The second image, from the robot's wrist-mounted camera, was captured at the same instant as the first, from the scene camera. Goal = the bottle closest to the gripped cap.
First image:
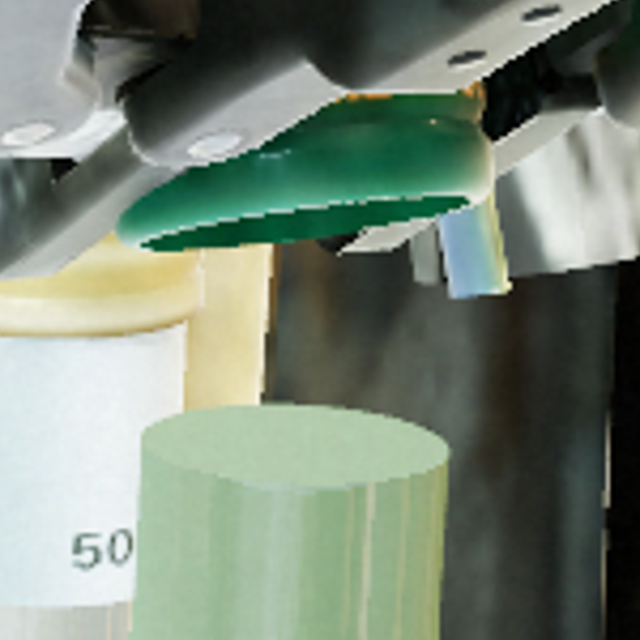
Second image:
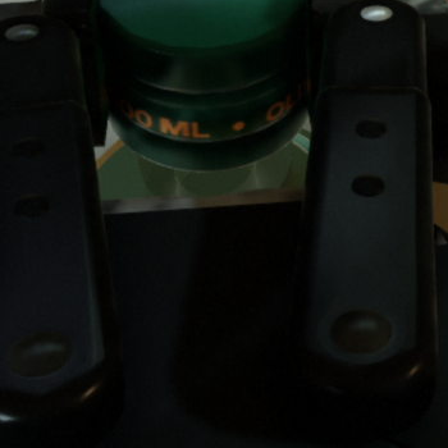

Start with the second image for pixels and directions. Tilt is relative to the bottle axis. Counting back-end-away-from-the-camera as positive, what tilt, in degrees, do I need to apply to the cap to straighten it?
-21 degrees
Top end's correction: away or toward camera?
toward
